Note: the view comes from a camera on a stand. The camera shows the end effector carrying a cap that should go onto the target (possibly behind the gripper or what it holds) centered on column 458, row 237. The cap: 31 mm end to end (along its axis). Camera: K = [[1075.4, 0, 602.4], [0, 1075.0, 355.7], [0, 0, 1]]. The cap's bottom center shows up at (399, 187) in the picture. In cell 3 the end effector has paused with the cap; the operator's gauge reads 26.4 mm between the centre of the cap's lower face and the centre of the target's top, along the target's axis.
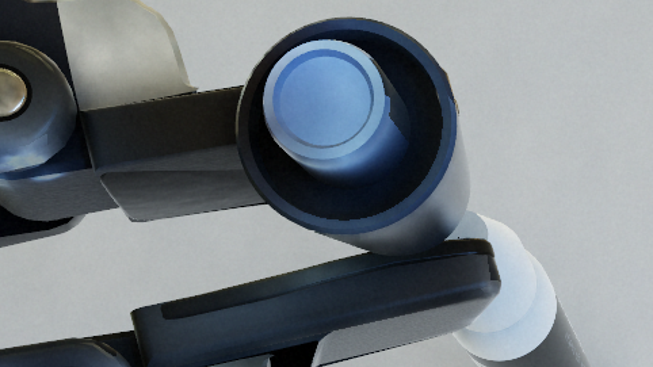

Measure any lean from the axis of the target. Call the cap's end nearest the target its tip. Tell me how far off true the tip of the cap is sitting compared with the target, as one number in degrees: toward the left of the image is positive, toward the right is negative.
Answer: 6°
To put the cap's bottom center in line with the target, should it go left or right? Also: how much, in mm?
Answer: Left, 0.3 mm
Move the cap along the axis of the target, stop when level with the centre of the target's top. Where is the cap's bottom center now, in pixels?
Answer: (459, 274)
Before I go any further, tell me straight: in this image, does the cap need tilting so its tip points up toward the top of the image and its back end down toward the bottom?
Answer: No
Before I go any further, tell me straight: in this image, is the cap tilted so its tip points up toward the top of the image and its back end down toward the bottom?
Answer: Yes
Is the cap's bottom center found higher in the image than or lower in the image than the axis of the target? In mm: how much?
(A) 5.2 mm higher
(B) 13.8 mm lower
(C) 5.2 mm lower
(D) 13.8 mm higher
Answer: C
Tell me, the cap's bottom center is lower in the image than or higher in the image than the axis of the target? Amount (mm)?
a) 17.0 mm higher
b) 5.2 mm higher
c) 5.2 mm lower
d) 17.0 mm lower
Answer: c
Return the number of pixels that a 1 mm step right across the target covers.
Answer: 7.4
